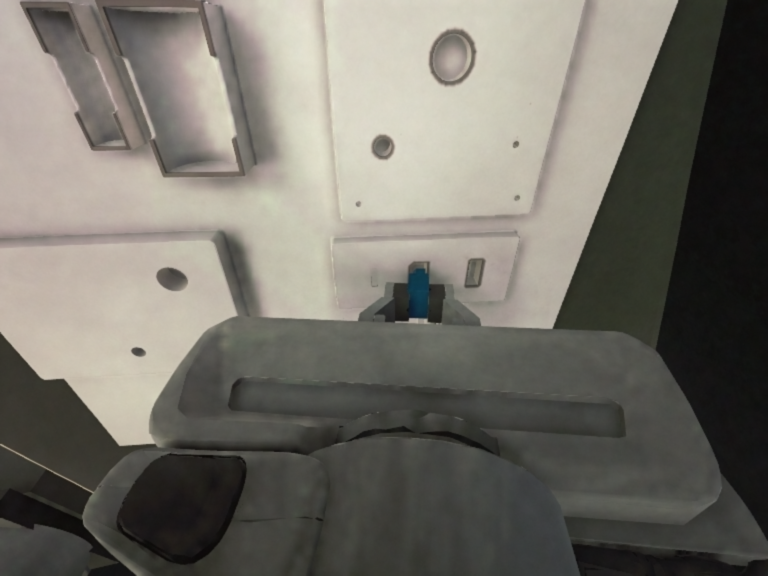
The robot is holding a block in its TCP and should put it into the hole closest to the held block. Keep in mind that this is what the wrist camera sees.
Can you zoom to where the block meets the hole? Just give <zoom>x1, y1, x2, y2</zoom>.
<zoom>380, 240, 480, 340</zoom>
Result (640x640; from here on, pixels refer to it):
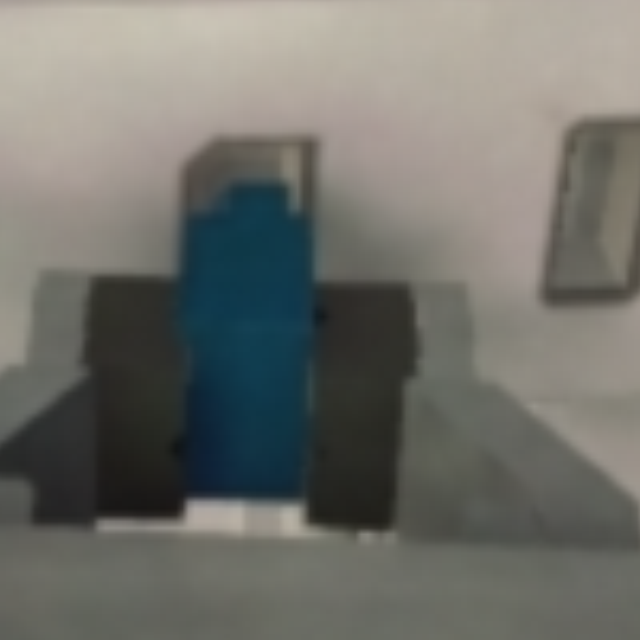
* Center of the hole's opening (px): [244, 231]
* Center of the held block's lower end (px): [250, 251]
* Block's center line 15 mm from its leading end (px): [248, 341]
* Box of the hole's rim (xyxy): [186, 147, 303, 310]
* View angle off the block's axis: 35°
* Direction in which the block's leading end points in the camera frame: [0.10, -0.59, 0.80]
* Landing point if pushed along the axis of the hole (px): [245, 232]

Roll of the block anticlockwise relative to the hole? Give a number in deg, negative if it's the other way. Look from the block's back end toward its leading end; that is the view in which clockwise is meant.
3

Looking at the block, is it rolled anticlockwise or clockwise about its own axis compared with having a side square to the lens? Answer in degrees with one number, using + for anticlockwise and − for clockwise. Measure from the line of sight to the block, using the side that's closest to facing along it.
1

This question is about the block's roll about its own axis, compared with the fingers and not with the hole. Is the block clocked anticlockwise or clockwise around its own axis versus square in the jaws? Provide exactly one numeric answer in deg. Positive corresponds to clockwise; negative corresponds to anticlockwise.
-2

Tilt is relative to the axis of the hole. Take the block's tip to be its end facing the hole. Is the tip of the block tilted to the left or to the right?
The tip is tilted to the right.

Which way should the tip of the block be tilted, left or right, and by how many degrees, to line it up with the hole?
Left, 10 degrees
